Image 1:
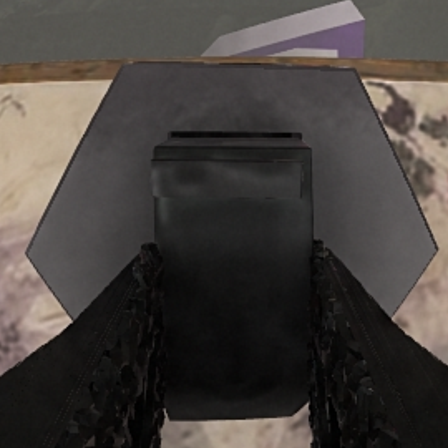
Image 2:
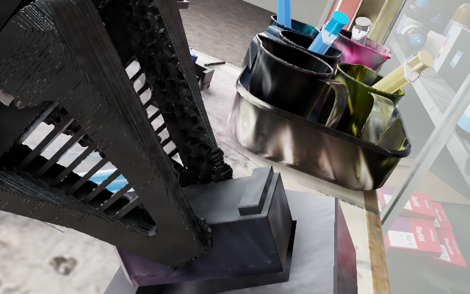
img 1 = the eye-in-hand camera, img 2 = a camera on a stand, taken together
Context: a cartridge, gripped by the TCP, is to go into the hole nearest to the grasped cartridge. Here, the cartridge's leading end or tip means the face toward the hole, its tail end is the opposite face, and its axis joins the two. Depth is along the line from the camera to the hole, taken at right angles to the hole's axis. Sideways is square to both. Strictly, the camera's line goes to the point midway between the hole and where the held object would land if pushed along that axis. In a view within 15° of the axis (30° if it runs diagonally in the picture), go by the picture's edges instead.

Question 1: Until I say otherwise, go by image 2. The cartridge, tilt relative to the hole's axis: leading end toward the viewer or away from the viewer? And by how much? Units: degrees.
toward, 2 degrees
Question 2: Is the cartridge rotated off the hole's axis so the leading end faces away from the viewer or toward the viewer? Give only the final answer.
toward
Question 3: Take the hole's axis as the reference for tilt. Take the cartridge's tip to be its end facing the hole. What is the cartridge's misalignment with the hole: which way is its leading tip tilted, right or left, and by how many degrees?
Left, 7 degrees
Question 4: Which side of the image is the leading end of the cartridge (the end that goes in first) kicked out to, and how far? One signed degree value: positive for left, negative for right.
7°
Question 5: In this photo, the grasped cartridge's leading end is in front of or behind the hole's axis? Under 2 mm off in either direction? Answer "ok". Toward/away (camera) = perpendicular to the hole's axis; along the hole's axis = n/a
ok
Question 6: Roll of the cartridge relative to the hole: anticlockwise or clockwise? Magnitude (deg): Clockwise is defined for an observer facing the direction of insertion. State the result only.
anticlockwise, 1 degree
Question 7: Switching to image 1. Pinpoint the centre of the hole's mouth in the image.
(237, 258)
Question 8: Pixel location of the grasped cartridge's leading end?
(238, 266)
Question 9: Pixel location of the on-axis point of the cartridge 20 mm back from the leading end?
(236, 301)
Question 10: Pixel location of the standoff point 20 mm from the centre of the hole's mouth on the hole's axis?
(244, 298)
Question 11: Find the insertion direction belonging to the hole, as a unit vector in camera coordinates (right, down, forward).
[-0.10, -0.18, 0.98]
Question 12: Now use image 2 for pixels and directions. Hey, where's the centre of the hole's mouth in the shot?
(212, 261)
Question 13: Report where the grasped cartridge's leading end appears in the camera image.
(208, 253)
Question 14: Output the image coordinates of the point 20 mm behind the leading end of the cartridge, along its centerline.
(190, 203)
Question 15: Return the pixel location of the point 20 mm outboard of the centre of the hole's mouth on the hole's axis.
(189, 217)
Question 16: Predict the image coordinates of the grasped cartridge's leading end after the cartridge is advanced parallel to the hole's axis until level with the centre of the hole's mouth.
(212, 261)
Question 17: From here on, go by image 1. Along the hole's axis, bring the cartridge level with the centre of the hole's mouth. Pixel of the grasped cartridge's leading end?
(237, 259)
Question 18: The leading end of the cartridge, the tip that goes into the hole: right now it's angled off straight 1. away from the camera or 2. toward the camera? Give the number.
1
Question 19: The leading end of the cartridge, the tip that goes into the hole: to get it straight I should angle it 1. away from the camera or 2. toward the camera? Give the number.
2
